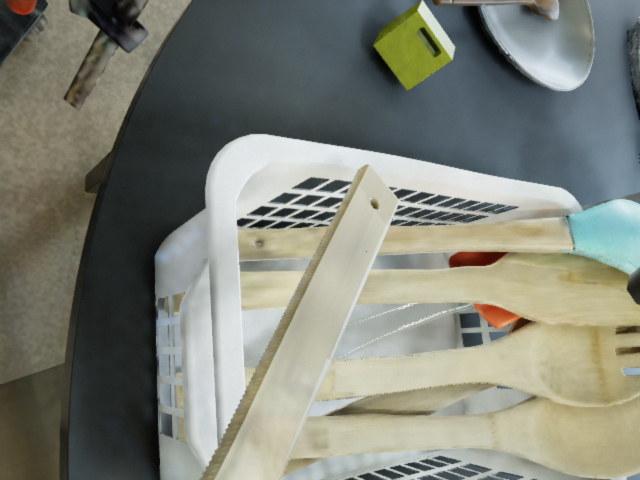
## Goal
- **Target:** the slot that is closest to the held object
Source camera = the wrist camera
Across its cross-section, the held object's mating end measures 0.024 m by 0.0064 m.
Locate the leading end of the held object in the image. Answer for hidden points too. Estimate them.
[380, 184]

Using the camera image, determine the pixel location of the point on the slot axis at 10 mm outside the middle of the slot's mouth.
[427, 46]

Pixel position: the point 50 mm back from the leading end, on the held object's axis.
[347, 247]

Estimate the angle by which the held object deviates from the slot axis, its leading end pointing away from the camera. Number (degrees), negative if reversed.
-1

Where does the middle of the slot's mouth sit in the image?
[428, 42]

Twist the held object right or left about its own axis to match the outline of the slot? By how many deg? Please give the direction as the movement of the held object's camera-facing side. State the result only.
right, 1°

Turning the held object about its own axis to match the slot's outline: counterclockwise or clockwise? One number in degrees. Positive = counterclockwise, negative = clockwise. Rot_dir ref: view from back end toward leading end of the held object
-1

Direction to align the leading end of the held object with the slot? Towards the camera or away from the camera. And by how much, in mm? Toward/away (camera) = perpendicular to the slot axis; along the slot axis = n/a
away, 3 mm

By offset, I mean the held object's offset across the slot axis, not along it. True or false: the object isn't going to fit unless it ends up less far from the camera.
False

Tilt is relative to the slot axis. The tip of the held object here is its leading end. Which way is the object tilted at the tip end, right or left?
Right

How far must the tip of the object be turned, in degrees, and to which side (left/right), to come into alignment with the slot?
5 degrees, left

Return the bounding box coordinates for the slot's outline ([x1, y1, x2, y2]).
[415, 25, 442, 58]

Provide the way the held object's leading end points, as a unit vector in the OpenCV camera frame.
[0.33, -0.55, 0.77]

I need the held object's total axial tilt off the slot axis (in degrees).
5°
